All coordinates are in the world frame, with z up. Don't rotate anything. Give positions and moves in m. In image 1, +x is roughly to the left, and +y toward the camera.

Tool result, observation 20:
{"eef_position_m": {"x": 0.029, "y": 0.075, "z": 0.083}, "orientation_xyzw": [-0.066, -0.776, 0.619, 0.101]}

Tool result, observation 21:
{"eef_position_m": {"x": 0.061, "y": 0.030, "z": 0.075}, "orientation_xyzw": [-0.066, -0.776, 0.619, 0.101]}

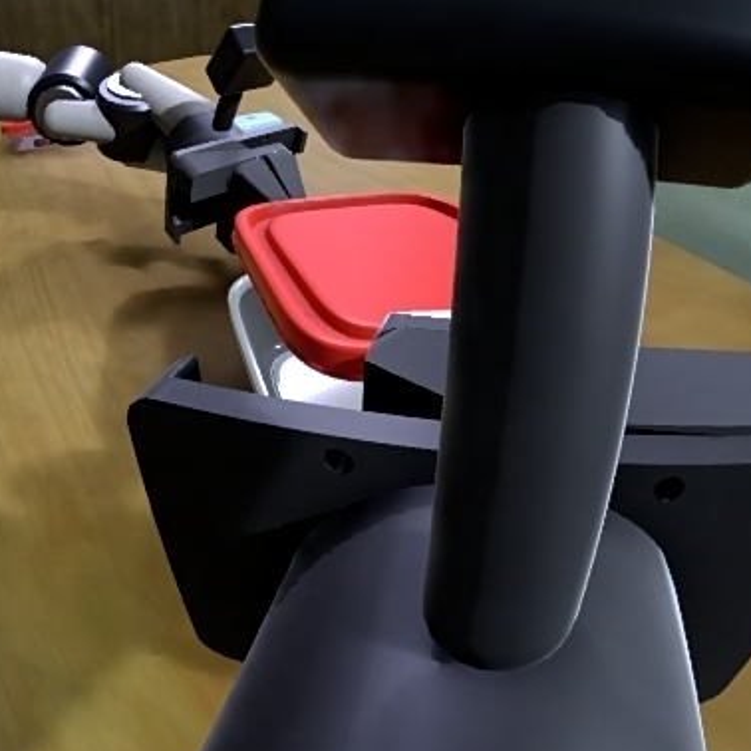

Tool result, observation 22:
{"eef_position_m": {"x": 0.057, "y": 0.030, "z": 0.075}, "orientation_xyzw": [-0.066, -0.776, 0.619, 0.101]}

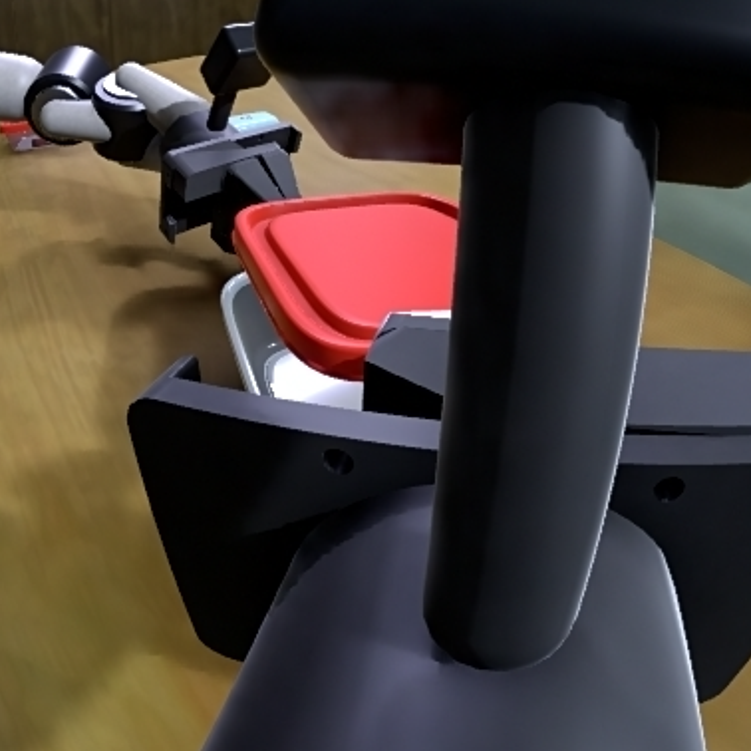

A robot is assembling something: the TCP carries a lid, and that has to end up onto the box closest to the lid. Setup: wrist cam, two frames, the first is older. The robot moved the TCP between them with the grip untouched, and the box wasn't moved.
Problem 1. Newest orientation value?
[-0.066, -0.776, 0.619, 0.101]
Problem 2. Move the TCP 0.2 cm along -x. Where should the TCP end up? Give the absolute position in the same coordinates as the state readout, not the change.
{"x": 0.055, "y": 0.030, "z": 0.075}
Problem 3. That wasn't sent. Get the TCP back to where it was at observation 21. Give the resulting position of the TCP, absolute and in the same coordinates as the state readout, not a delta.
{"x": 0.061, "y": 0.030, "z": 0.075}
